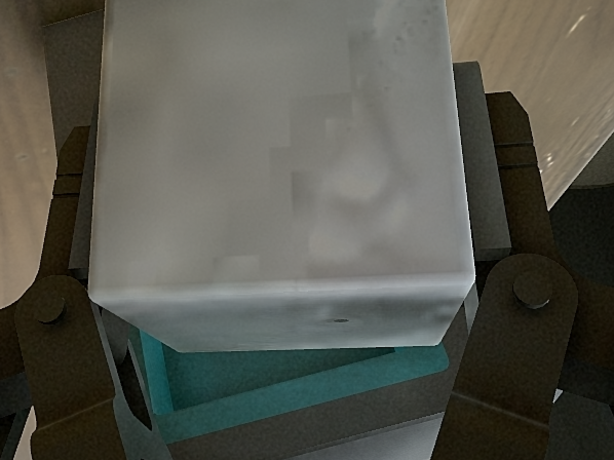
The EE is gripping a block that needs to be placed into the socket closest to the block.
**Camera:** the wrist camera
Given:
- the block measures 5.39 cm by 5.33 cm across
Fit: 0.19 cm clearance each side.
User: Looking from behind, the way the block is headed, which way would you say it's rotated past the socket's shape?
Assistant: Clockwise.

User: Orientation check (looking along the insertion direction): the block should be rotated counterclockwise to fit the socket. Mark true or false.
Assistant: True

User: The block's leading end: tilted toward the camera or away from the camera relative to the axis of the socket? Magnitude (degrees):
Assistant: Away, 10 deg

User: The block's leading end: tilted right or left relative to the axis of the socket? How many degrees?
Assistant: Right, 3 deg

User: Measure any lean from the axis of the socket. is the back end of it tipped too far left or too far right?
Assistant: left

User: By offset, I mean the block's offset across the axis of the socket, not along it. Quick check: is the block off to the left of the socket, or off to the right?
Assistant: It's off to the right.

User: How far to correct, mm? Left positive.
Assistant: 12.9 mm
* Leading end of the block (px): [300, 225]
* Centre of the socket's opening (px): [251, 267]
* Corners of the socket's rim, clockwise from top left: [118, 200], [335, 140], [411, 347], [153, 416]
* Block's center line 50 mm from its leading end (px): [271, 126]
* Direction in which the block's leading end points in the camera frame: [0.18, 0.31, 0.93]
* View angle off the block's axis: 18 deg
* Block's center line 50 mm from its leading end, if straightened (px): [275, 74]
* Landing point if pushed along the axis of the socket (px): [306, 259]
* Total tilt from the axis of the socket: 11 deg
